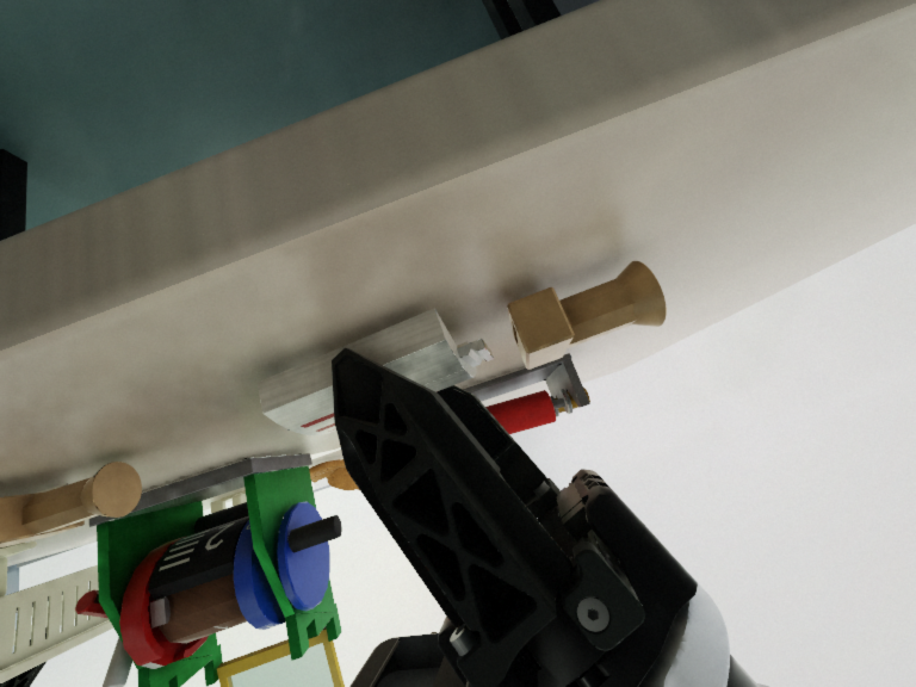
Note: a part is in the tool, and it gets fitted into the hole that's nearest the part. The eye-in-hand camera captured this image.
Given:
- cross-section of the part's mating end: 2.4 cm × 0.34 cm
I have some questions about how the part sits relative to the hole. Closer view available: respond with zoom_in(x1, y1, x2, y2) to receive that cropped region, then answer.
zoom_in(250, 160, 560, 470)
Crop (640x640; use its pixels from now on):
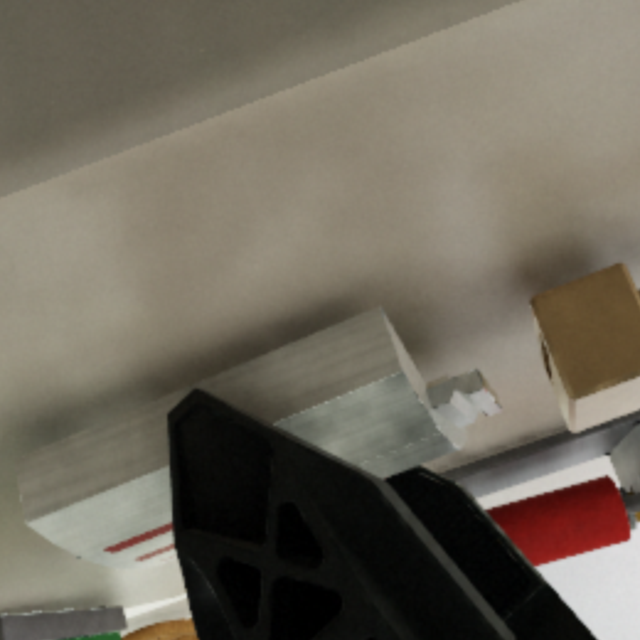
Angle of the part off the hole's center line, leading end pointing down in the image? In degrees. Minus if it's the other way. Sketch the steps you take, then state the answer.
Leading end at (491, 391)
50 mm back along its center line: (224, 496)
If it were straight, that would be at (219, 490)
The difference has a component of 7.6 px down in the image
At about 5.76 px/mm, that's 7.6 / 5.76 = 1.3 mm
Its rear end leans asin(1.3 / 50) = 1° that way, so its leading end points up in the image
Answer: -1
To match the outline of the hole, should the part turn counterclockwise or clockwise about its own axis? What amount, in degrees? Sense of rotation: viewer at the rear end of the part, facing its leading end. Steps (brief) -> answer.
Across its leading end, its midline runs from (487, 381) to (495, 400)
Matched to the hole, that would run from (487, 382) to (495, 400)
So it's rolled about 1° clockwise
Answer: counterclockwise, 1°
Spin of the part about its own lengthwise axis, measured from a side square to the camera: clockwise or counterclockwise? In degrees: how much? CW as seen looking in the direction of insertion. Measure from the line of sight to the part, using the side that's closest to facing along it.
counterclockwise, 12°
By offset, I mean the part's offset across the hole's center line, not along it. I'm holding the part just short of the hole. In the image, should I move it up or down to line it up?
up
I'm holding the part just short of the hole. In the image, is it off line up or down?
down
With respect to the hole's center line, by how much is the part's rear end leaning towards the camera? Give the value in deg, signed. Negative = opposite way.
-1
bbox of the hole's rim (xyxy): [538, 329, 552, 385]
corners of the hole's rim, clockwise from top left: (538, 329), (548, 352), (552, 385), (545, 366)
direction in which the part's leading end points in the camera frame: [0.92, -0.37, -0.13]
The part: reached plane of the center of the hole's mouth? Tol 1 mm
no
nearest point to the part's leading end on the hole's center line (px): (487, 381)
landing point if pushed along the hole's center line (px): (550, 369)
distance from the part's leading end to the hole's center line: 1.9 mm
